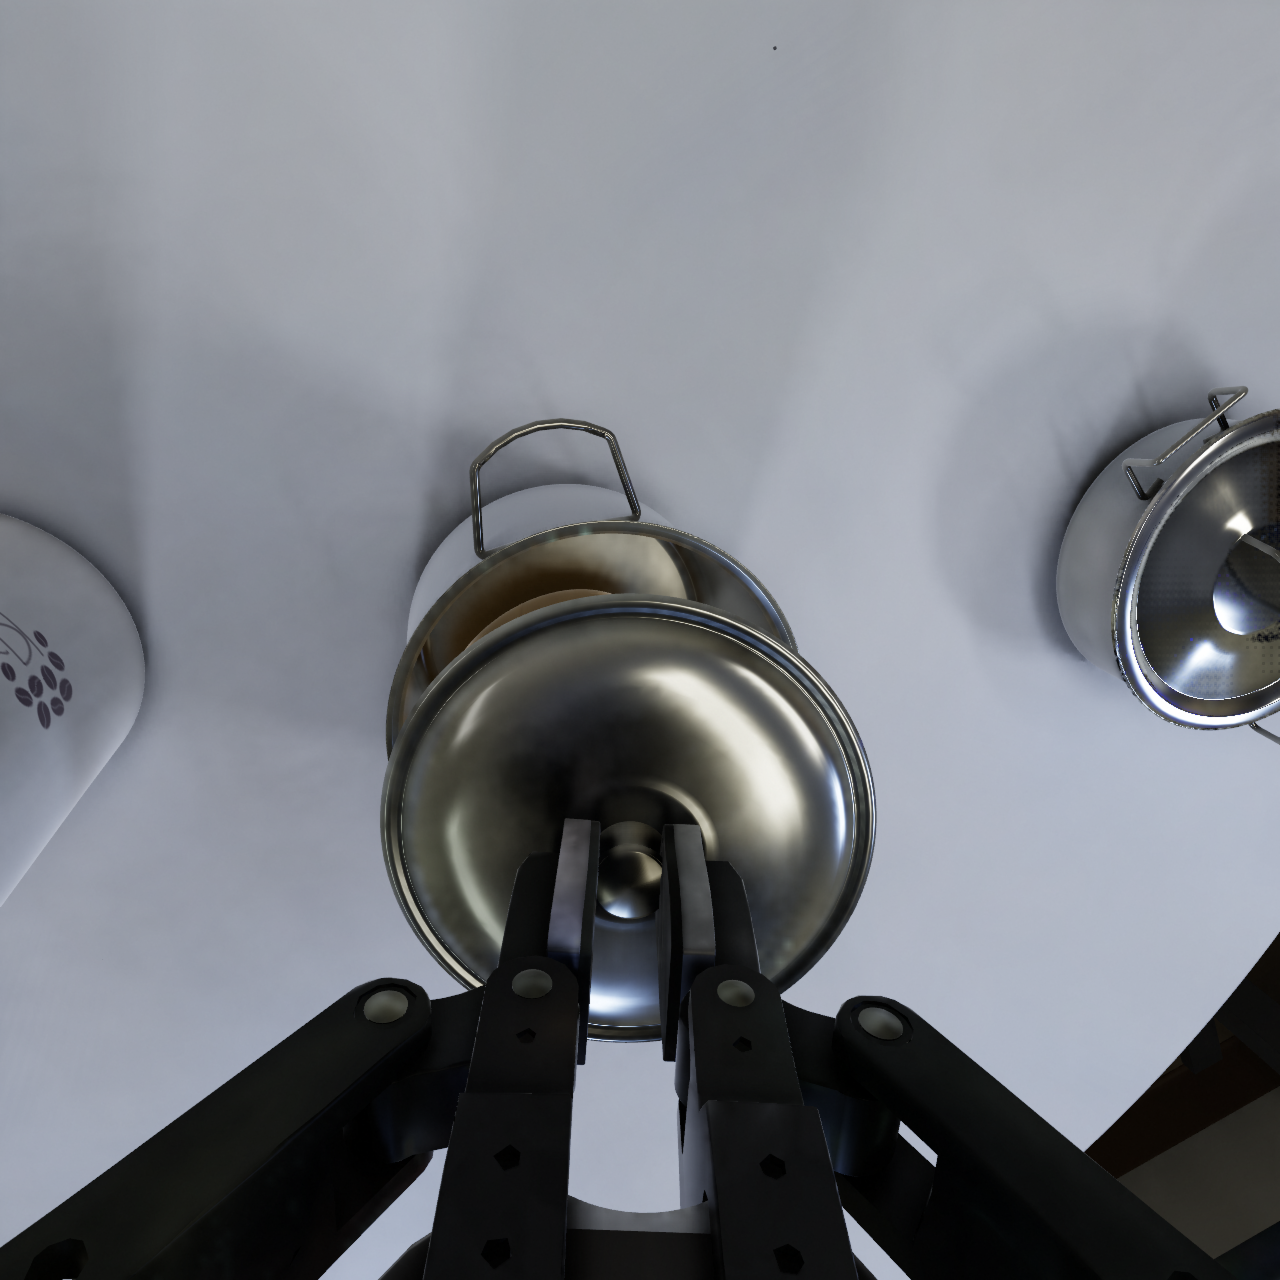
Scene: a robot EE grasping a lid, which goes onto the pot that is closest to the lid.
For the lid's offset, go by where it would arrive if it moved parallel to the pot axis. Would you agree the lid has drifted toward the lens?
No
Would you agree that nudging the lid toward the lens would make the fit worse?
No
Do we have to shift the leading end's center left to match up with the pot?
No
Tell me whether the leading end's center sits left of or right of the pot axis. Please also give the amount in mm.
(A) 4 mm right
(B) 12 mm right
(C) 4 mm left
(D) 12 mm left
C
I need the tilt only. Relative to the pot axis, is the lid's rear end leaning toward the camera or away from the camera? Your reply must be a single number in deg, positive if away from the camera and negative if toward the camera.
-8
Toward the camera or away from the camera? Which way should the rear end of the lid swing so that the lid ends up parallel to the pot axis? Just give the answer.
Away
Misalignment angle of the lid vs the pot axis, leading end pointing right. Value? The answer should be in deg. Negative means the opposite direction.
10
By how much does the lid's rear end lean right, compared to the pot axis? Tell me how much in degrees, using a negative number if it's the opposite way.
-10
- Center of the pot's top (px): x=606, y=729
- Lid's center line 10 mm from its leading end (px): x=630, y=860
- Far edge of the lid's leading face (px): x=705, y=1029
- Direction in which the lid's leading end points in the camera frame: [-0.02, -0.27, 0.96]
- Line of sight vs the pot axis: 28°
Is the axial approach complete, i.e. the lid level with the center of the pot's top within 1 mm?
No
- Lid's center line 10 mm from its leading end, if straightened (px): x=640, y=863
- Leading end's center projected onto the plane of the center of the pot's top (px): x=602, y=766
